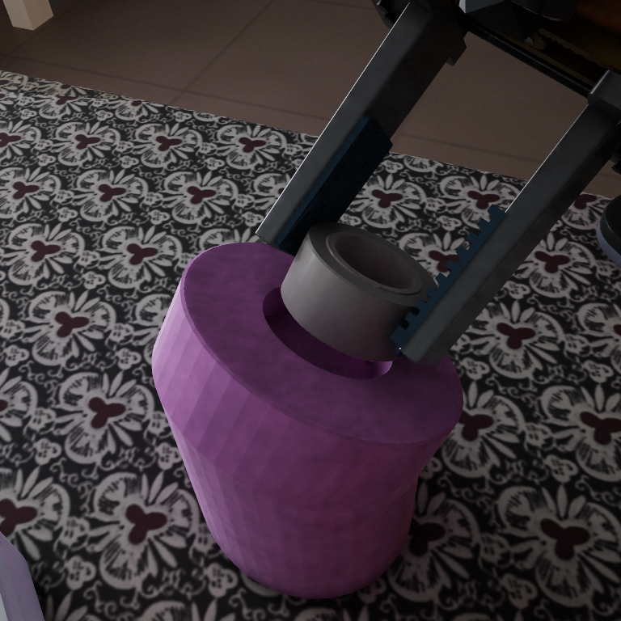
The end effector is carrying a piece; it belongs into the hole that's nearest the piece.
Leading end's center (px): x=344, y=315
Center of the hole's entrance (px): x=329, y=329
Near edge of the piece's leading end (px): x=327, y=346
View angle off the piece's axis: 63°
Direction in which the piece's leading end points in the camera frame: [-0.41, 0.78, 0.47]
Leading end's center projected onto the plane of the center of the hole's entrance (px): x=337, y=327
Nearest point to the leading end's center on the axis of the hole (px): x=336, y=316
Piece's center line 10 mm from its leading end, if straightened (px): x=360, y=287
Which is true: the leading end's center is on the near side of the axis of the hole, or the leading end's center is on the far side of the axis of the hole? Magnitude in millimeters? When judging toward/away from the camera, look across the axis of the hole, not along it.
3.2 mm to the far side
